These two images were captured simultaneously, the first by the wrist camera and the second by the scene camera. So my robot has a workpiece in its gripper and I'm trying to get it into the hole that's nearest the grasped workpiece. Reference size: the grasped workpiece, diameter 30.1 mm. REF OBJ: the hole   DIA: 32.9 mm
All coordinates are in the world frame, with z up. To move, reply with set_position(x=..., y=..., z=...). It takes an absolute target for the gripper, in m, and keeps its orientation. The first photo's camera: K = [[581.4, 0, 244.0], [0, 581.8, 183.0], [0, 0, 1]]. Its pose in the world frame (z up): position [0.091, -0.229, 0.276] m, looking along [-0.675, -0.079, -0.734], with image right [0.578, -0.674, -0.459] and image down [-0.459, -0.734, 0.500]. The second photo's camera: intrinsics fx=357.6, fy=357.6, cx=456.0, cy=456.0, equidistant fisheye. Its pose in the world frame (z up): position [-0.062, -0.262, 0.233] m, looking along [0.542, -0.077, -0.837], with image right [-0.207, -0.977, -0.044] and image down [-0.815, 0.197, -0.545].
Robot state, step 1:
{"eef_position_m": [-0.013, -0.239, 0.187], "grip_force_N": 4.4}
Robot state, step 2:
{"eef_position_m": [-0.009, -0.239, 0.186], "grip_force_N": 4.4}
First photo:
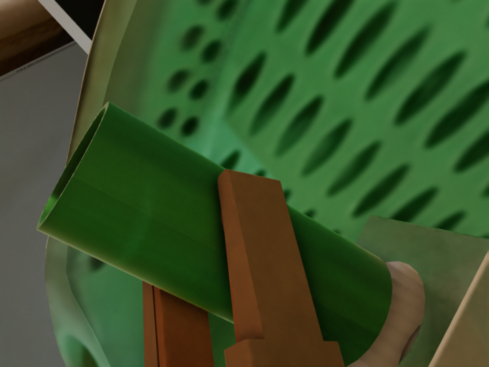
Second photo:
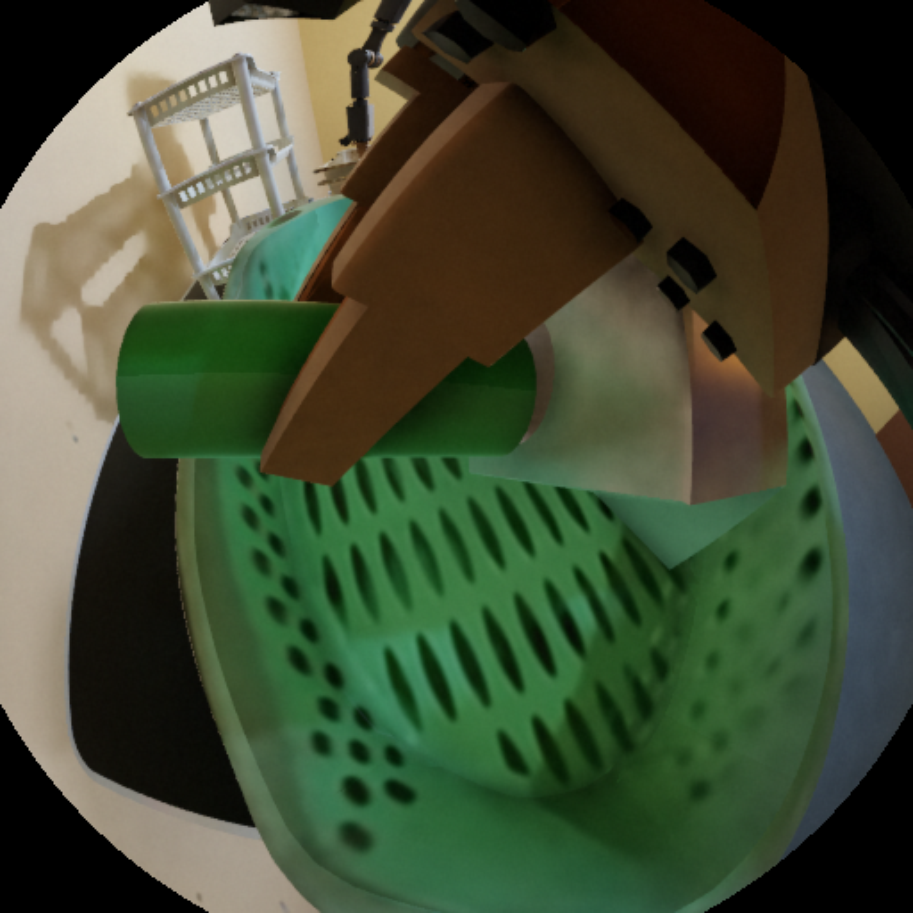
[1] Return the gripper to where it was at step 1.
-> set_position(x=-0.013, y=-0.239, z=0.187)
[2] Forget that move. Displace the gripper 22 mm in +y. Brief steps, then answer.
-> Now at [-0.009, -0.239, 0.186]
Move by [0.000, 0.022, 0.000]
x: -0.009 + 0.000 = -0.009
y: -0.239 + 0.022 = -0.217
z: 0.186 + 0.000 = 0.186
So: set_position(x=-0.009, y=-0.217, z=0.186)
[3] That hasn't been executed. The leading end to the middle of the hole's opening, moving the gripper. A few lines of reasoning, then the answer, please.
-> Now at [-0.009, -0.239, 0.186]
Move by [0.004, -0.005, 0.000]
x: -0.009 + 0.004 = -0.005
y: -0.239 - 0.005 = -0.244
z: 0.186 + 0.000 = 0.186
So: set_position(x=-0.005, y=-0.244, z=0.186)
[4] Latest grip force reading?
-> 4.4 N
